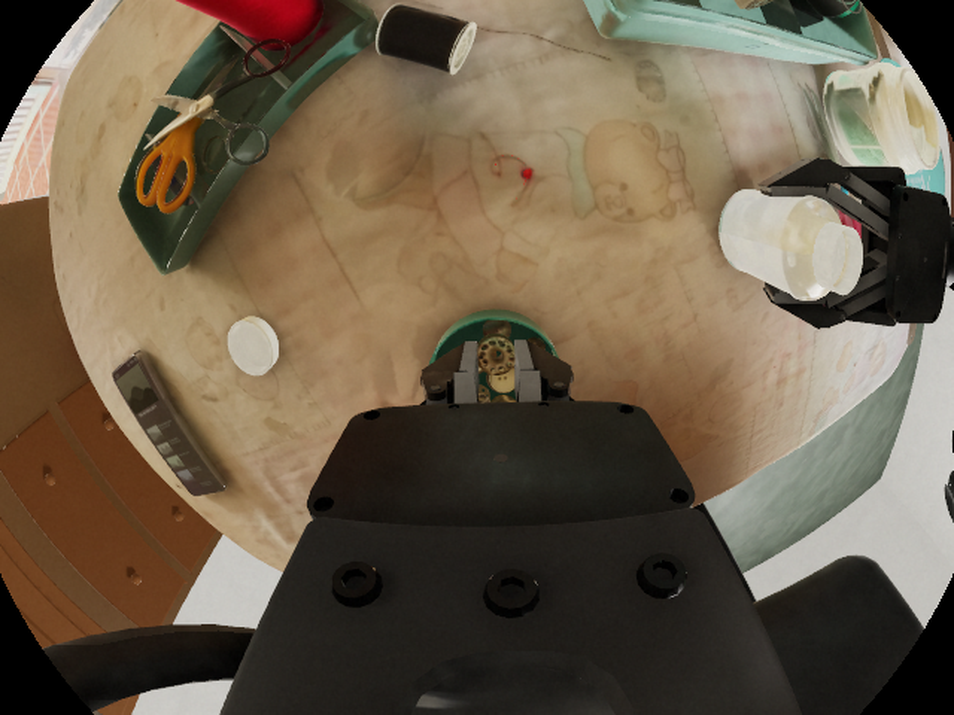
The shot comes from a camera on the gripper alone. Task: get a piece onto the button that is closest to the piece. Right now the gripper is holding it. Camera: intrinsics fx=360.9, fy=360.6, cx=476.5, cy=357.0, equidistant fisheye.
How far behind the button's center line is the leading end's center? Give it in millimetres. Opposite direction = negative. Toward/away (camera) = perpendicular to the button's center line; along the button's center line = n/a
-1

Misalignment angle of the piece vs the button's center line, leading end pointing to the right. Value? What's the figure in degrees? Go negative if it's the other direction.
0

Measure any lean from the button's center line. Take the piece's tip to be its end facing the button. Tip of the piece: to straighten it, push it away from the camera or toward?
Toward

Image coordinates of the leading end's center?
[495, 351]

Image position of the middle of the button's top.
[497, 330]

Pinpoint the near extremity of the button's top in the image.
[495, 317]

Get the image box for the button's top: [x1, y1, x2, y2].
[482, 317, 511, 343]

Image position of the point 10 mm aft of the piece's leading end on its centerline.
[495, 356]

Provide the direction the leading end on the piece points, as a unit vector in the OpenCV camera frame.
[0.04, -0.26, 0.96]

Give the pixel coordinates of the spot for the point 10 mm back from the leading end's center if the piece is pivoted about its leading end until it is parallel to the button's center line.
[496, 359]

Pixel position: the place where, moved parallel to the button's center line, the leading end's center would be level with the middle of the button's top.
[493, 330]
